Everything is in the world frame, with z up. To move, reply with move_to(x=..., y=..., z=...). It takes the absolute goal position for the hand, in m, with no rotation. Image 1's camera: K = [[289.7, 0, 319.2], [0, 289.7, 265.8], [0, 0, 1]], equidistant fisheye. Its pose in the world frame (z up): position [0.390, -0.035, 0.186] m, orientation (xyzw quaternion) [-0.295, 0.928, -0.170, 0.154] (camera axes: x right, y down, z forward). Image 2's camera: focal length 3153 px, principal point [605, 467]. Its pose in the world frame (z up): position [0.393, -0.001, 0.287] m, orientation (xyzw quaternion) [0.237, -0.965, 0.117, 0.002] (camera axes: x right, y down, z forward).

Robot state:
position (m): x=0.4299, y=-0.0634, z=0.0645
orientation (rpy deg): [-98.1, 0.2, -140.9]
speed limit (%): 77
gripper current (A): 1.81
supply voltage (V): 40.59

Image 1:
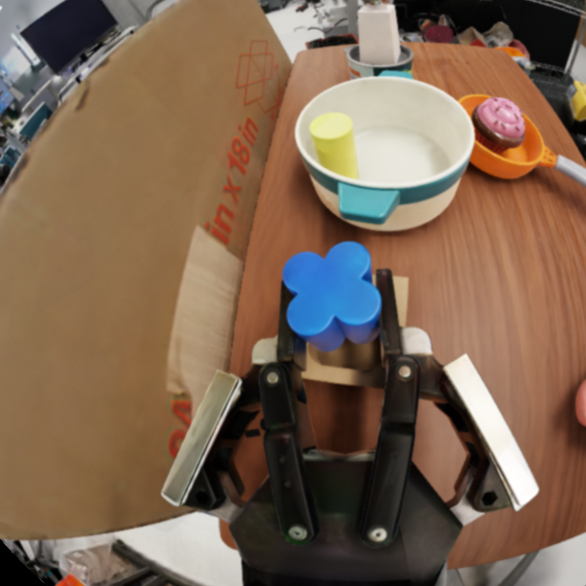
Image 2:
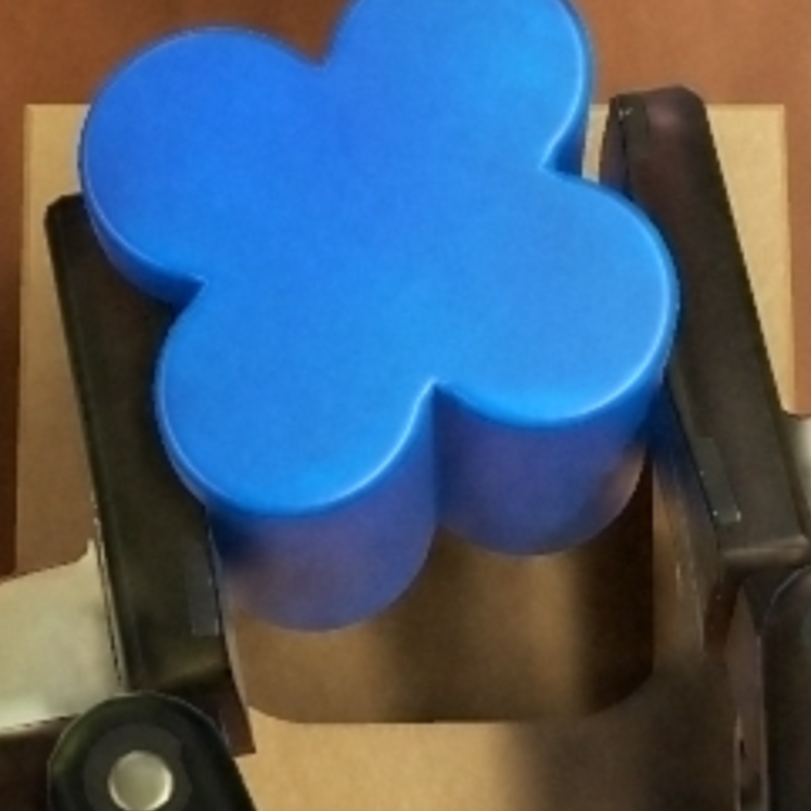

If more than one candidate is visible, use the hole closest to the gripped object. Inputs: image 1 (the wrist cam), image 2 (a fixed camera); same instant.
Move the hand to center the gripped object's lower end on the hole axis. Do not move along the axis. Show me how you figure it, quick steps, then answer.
Now at x=0.4299, y=-0.0634, z=0.0645
Move by x=-0.0070, y=0.0050, z=0.0000
x: 0.4299 - 0.0070 = 0.4229
y: -0.0634 + 0.0050 = -0.0584
z: 0.0645 + 0.0000 = 0.0645
Answer: move_to(x=0.4229, y=-0.0584, z=0.0645)

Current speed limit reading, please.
77%
